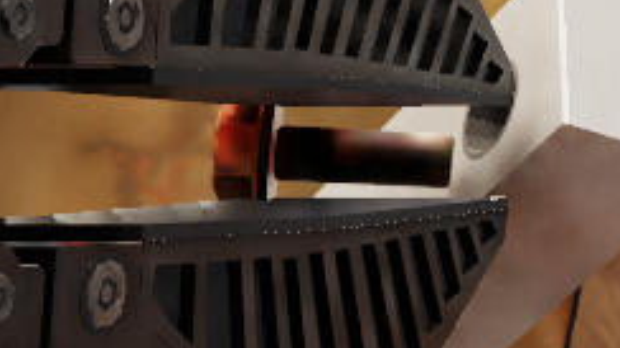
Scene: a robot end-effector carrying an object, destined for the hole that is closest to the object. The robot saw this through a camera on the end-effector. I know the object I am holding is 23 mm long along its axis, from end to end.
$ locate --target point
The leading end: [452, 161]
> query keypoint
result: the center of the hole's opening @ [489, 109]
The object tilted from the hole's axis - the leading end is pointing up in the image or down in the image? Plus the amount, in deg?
15° up
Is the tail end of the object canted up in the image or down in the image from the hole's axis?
down
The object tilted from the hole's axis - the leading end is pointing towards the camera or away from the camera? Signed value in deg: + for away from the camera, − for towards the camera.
-25
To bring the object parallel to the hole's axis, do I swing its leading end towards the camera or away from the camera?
away
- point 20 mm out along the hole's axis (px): [312, 56]
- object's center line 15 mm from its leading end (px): [299, 157]
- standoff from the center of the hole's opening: 2.6 mm
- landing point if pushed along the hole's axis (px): [475, 167]
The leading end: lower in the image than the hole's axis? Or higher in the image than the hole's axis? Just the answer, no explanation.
lower
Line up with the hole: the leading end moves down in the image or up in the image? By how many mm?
6.2 mm up
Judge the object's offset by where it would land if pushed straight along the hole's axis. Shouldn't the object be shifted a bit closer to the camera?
No
